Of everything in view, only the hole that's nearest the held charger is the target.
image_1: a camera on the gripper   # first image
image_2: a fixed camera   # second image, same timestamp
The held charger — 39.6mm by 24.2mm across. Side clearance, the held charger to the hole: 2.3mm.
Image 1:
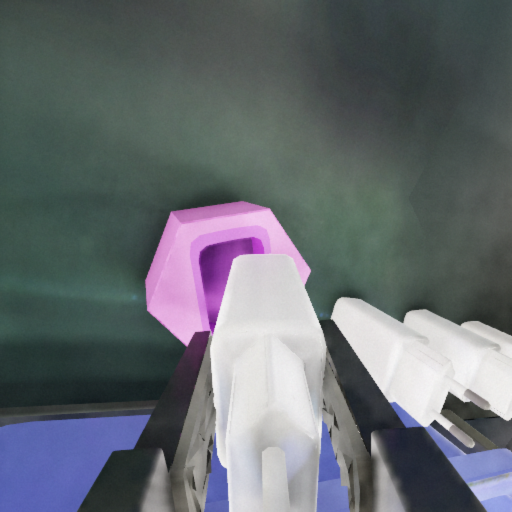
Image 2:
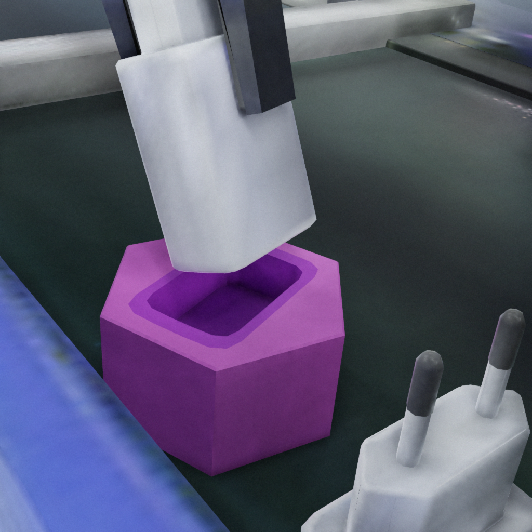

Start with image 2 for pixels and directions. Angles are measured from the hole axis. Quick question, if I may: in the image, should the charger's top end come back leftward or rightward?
It should come back 17° rightward.
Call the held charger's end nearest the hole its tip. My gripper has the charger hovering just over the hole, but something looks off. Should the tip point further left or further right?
Further left.
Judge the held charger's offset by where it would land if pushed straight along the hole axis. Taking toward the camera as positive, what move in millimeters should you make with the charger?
-3.9 mm
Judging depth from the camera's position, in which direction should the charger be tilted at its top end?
Toward the camera's position
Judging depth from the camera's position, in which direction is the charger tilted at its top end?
Away from the camera's position
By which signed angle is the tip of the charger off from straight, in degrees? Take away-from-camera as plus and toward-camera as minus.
-13°
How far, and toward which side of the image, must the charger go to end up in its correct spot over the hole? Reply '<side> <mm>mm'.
left 4.7mm
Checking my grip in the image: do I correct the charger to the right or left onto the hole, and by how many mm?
Left, 4.7 mm
